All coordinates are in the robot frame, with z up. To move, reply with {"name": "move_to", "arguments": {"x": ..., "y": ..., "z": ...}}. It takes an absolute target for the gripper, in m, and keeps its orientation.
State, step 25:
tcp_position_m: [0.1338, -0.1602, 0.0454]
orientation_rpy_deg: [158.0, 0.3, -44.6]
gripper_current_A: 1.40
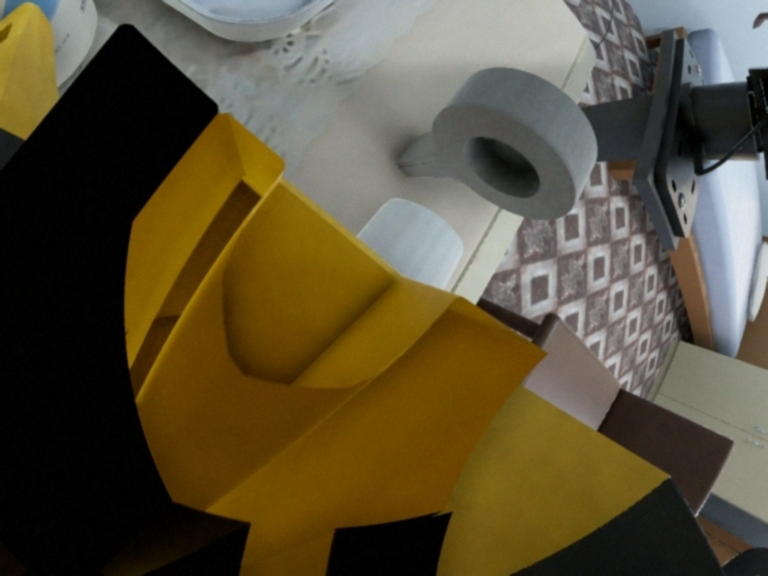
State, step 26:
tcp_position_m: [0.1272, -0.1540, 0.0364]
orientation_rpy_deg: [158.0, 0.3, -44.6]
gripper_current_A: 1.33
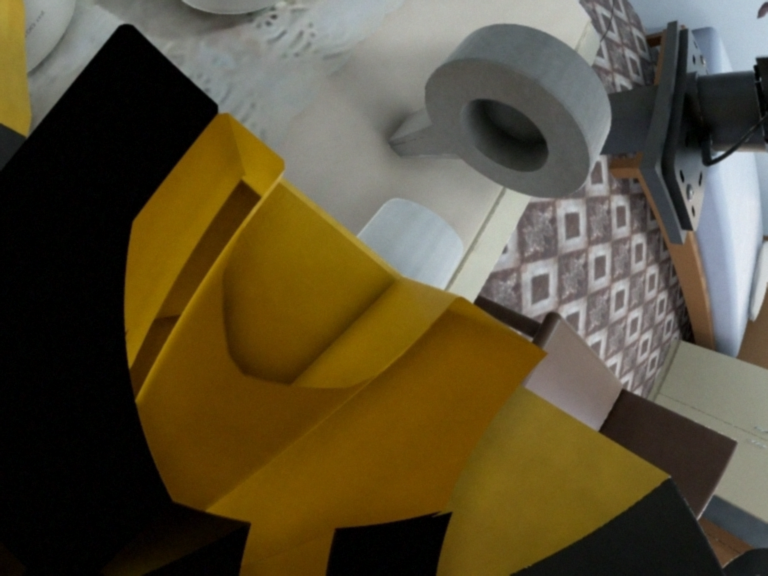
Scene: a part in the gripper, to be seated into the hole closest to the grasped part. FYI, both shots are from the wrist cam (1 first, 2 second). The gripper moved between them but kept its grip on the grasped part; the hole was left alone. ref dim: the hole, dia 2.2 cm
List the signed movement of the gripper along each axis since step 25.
[-0.0066, 0.0062, -0.0090]
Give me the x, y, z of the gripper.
[0.1272, -0.1540, 0.0364]
